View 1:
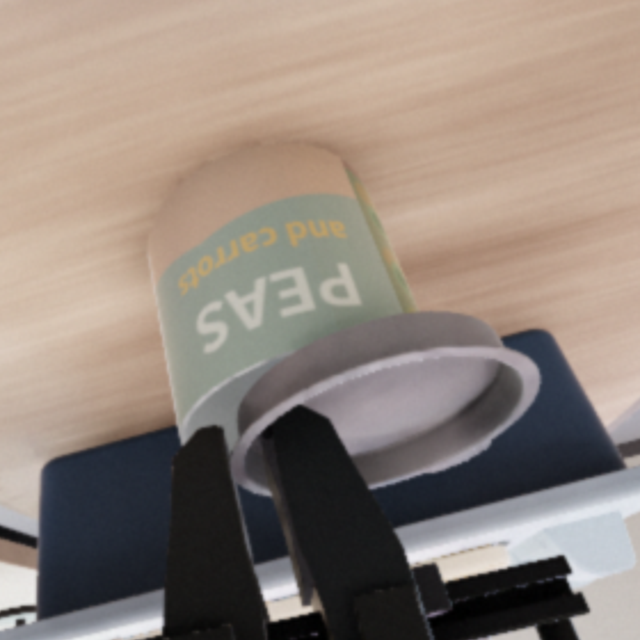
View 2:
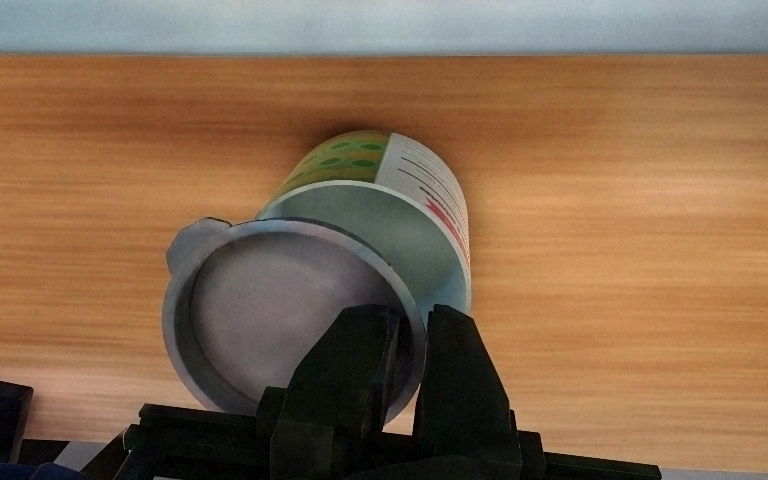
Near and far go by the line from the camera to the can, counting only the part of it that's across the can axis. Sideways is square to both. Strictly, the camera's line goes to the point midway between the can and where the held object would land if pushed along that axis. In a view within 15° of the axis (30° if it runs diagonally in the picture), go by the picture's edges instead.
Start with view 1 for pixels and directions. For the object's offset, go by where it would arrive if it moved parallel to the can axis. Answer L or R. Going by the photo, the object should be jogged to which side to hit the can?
L
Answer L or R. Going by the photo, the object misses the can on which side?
R
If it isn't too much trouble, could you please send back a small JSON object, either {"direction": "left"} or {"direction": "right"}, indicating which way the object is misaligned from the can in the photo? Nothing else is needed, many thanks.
{"direction": "right"}
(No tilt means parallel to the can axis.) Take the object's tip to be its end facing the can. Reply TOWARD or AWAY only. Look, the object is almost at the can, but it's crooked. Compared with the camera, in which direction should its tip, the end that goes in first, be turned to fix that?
TOWARD
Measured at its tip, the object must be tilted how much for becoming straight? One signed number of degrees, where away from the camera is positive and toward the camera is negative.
-2°
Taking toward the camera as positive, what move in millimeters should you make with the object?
-5.0 mm
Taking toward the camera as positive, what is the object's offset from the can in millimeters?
5.0 mm
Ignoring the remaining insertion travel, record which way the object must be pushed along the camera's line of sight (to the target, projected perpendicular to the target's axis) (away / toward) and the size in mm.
Away, 5.0 mm
